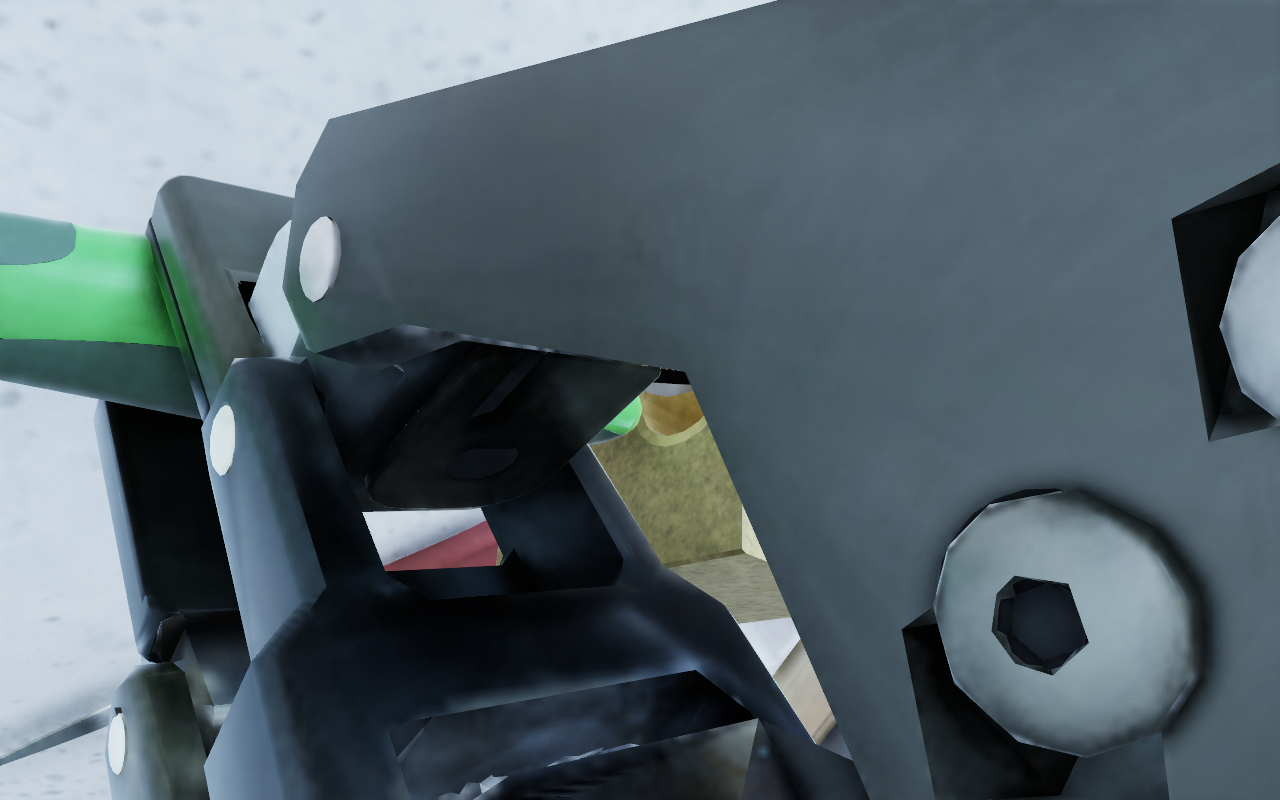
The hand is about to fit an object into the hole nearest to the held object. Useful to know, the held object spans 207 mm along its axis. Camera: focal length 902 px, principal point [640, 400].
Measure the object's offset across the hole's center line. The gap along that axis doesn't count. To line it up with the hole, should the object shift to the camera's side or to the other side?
the camera's side
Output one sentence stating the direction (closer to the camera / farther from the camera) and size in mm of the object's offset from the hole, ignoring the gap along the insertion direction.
The object is 3.2 mm farther from the camera.
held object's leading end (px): [635, 411]
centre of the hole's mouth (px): [679, 388]
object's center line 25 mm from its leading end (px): [502, 388]
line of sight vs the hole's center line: 48°
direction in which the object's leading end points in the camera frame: [0.74, 0.14, 0.66]
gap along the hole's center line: 3.2 mm
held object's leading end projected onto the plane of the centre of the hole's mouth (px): [648, 418]
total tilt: 13°
